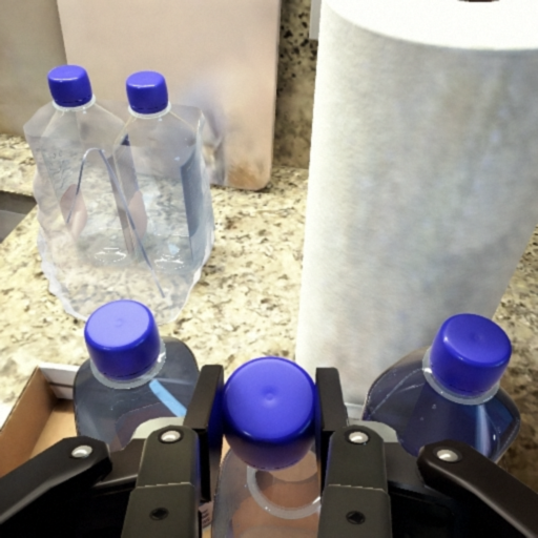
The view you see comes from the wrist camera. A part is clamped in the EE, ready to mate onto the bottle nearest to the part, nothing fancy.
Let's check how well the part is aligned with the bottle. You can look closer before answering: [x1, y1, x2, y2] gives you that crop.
[160, 320, 370, 530]
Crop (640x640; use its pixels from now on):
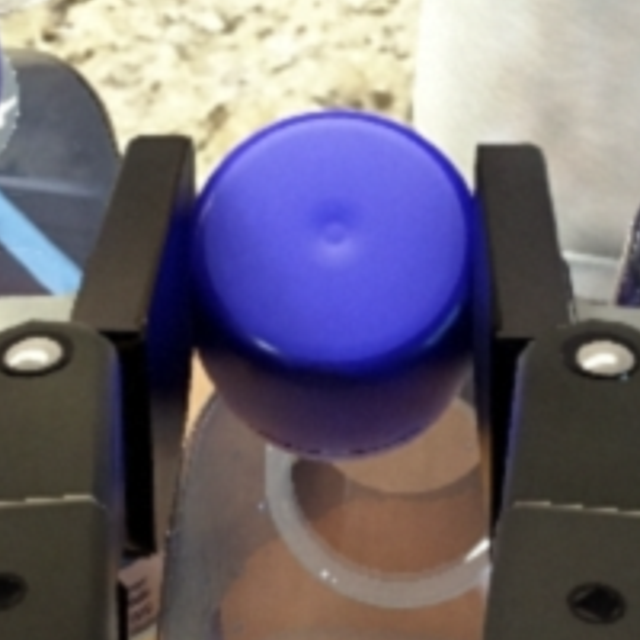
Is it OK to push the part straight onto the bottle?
Not yet. Swing the part's rear end 6 degrees further from the camera, pivoting on its leading end. Move the part 7.7 mm to the right and 2.8 mm further from the camera. Then slide it straight on.
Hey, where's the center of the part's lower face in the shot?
(338, 326)
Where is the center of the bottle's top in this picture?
(403, 396)
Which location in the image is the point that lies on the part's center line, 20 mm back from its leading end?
(335, 241)
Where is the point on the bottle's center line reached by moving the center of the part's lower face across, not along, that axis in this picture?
(410, 306)
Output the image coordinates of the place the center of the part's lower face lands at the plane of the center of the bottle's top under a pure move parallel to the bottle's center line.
(336, 415)
